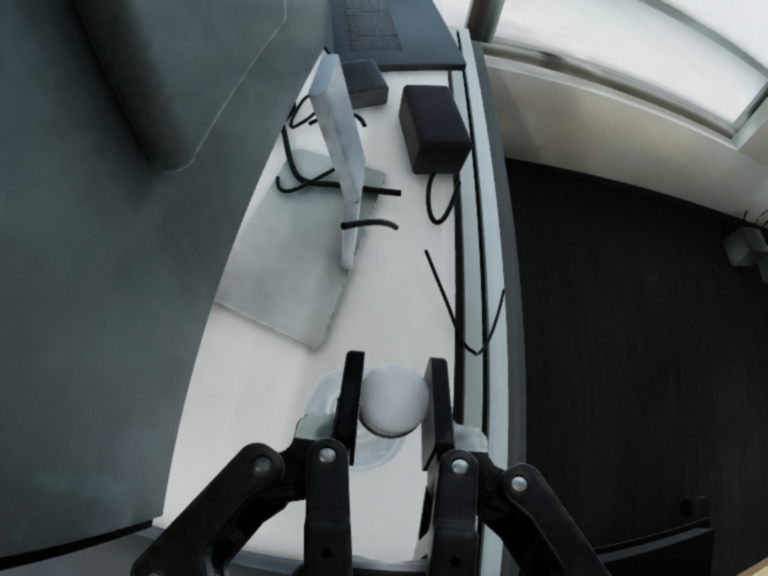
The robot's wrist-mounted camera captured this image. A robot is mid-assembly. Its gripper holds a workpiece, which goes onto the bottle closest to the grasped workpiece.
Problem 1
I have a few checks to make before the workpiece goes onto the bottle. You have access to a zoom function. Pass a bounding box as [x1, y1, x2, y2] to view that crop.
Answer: [270, 310, 440, 480]
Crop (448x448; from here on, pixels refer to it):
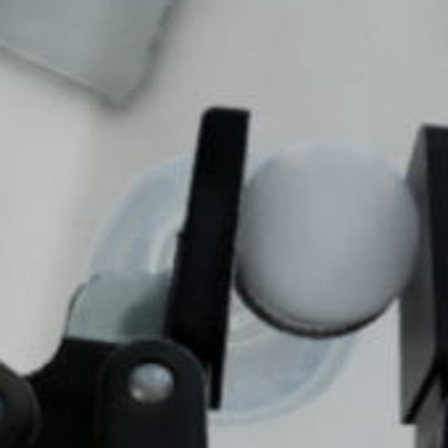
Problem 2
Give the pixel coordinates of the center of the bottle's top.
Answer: [229, 264]
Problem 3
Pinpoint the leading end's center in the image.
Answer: [317, 247]
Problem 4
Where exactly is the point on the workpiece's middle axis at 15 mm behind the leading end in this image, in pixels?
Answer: [327, 233]
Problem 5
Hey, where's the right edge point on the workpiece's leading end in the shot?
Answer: [409, 247]
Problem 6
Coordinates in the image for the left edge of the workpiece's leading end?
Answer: [224, 246]
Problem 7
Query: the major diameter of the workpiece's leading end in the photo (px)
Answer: 186 px
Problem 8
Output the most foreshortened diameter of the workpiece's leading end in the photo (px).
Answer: 180 px
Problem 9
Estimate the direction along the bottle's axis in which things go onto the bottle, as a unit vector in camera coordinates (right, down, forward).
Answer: [-0.07, 0.41, 0.91]
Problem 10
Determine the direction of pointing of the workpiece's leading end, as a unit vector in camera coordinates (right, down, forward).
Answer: [-0.07, 0.42, 0.90]
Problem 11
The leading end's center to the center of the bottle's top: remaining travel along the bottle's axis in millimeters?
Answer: Hard to tell when looking along the axis: roughly 13 to 31 mm. A look from the side would help.
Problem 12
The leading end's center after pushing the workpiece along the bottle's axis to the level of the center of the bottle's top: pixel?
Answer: [304, 265]
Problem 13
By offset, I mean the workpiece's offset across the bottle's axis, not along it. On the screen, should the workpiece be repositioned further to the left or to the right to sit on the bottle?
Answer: It should be repositioned further to the left.
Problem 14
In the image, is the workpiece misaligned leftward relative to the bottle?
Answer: No
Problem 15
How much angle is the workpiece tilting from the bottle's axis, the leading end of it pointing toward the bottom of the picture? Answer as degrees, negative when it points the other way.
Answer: 1
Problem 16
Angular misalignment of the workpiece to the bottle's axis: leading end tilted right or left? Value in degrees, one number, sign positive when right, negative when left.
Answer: 0
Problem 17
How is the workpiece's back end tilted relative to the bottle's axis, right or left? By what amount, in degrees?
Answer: 0°
